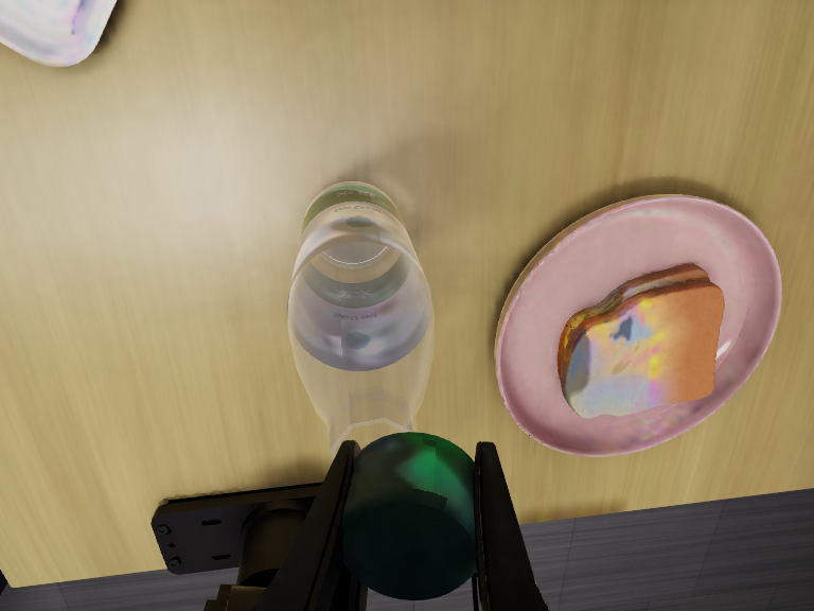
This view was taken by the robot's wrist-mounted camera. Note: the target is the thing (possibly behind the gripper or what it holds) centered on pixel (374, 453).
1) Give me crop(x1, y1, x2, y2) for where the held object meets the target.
crop(240, 261, 590, 611)
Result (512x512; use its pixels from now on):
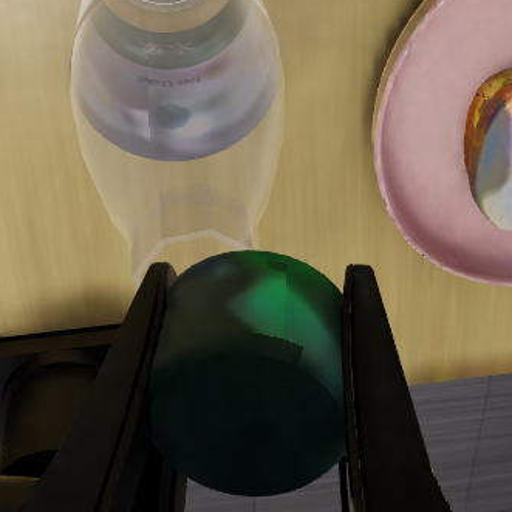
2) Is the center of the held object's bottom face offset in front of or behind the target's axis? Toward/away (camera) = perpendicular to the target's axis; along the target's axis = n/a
In front
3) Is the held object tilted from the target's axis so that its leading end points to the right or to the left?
Right
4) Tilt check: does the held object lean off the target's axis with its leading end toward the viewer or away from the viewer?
Away
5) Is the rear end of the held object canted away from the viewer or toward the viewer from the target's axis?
Toward
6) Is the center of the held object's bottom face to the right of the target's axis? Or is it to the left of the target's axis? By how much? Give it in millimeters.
8.8 mm right
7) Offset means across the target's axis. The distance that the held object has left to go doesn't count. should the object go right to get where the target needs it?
no
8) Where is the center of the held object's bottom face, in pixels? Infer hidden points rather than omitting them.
(255, 331)
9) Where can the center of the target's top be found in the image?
(197, 282)
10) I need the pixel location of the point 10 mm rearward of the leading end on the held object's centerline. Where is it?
(251, 380)
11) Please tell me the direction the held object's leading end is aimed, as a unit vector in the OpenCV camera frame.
[0.07, -0.39, 0.92]
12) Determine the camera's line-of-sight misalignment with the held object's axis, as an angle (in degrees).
42.8
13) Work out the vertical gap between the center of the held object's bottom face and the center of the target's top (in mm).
22.0
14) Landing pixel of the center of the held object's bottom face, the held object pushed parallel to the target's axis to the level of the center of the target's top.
(239, 243)
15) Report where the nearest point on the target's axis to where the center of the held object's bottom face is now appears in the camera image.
(206, 374)
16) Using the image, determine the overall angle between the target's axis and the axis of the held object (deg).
11.6
